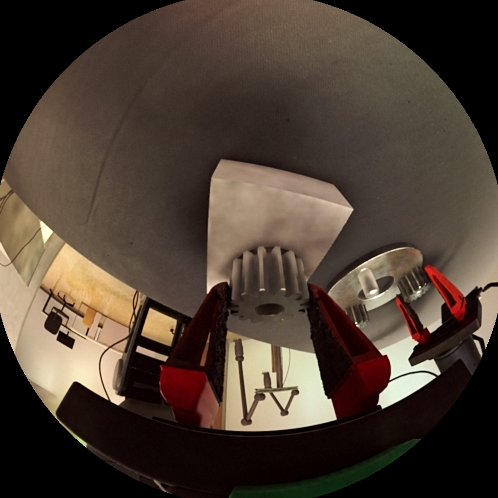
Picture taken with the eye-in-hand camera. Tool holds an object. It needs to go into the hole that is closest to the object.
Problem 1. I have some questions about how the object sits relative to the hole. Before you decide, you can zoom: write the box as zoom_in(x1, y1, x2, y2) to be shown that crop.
zoom_in(210, 200, 370, 360)
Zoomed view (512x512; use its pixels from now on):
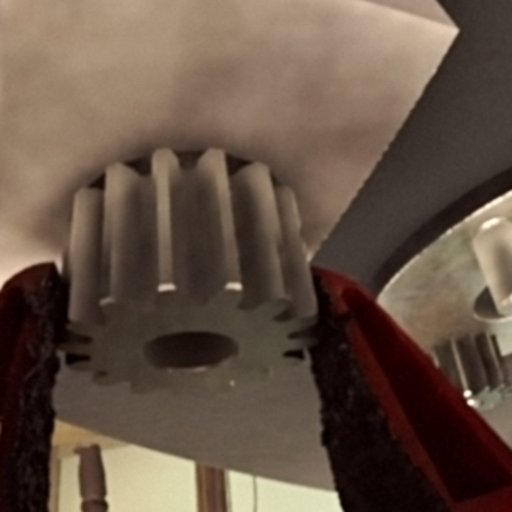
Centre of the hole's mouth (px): (182, 230)
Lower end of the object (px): (182, 227)
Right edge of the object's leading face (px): (296, 218)
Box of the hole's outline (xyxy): [69, 150, 293, 290]
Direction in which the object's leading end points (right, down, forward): [0.02, -0.72, 0.69]
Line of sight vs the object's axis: 53°
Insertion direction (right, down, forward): [0.01, -0.71, 0.71]
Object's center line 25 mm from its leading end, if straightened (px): (190, 351)
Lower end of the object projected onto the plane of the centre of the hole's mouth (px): (181, 216)

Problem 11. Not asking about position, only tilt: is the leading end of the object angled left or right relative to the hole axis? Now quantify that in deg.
0°

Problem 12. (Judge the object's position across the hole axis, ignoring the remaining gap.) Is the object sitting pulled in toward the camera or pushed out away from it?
Pulled in toward the camera, 4.5 mm.

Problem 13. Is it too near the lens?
Yes

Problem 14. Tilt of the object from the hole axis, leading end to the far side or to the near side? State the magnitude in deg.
Near side, 1°
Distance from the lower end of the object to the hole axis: 4.5 mm
